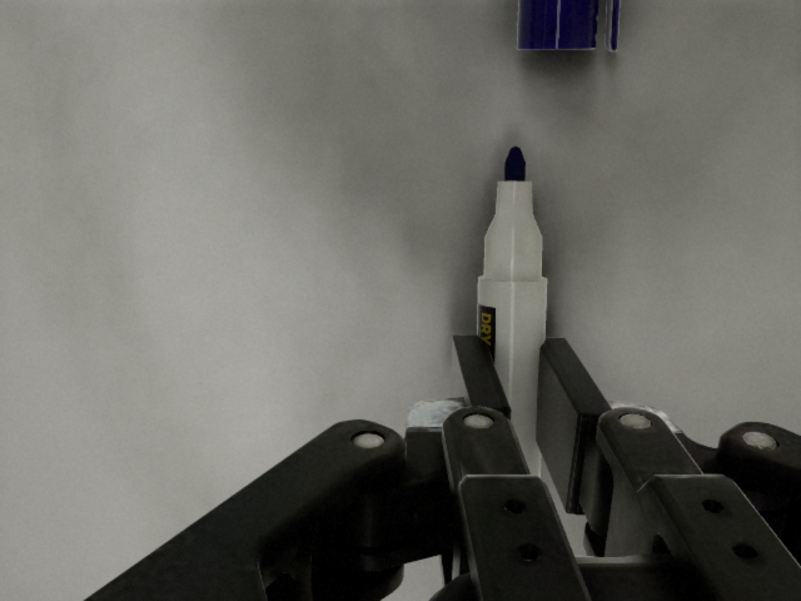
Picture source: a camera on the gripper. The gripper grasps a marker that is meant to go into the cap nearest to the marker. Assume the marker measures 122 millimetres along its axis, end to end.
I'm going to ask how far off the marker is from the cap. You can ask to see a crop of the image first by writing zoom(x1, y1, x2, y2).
zoom(390, 0, 730, 340)
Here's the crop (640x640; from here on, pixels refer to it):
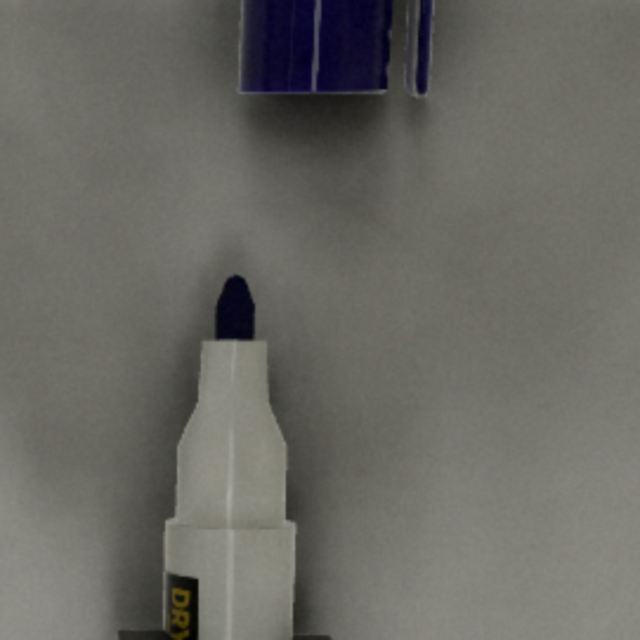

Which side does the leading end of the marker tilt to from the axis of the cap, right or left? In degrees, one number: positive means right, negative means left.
-0.8

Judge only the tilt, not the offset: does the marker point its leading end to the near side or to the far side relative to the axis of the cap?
Far side

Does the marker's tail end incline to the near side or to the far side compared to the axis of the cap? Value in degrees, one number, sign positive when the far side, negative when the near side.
-10.2
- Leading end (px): [236, 274]
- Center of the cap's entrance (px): [311, 93]
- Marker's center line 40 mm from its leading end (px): [227, 619]
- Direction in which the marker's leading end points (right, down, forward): [0.00, -0.99, -0.15]
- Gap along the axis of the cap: 19.5 mm
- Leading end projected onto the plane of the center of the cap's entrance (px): [242, 94]
